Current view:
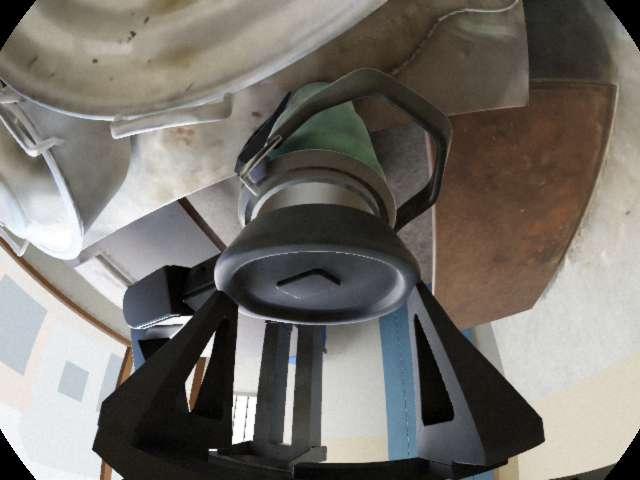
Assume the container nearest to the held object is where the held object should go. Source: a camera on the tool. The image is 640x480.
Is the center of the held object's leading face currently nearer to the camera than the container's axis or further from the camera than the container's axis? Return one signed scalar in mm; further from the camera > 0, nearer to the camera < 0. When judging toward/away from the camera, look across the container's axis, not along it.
-4

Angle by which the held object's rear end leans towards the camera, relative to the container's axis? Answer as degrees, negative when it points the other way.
-9

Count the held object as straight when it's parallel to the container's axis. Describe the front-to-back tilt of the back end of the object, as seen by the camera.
Leaning away from the camera

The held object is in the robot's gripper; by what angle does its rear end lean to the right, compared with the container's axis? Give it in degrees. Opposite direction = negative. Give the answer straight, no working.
1
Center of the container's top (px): [315, 234]
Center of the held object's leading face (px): [314, 258]
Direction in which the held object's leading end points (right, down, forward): [0.01, -0.82, 0.57]
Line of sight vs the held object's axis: 60°
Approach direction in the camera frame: [0.02, -0.73, 0.68]
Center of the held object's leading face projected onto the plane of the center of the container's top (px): [316, 228]
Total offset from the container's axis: 4 mm
